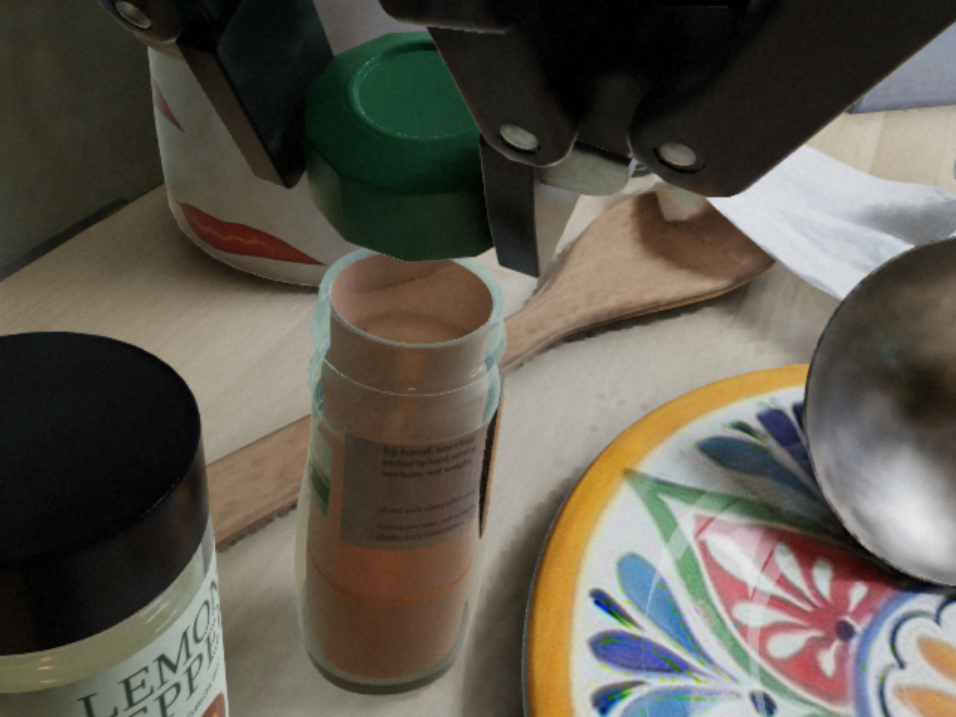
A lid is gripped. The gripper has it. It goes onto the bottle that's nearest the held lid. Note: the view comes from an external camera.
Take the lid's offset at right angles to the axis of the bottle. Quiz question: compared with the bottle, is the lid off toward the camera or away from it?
Toward it
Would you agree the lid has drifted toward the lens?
Yes
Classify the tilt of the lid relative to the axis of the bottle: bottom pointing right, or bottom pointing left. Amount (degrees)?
Right, 6 deg
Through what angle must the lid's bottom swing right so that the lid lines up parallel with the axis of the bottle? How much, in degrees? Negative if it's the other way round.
-6
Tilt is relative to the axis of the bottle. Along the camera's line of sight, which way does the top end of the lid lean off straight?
Toward the camera
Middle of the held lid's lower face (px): [430, 172]
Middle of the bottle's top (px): [412, 291]
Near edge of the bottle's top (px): [407, 349]
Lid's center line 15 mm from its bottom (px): [428, 100]
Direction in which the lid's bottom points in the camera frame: [-0.01, 0.59, 0.80]
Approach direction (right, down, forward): [-0.12, 0.78, 0.62]
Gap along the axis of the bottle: 26 mm
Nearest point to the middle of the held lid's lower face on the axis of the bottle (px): [424, 164]
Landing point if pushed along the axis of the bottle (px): [418, 300]
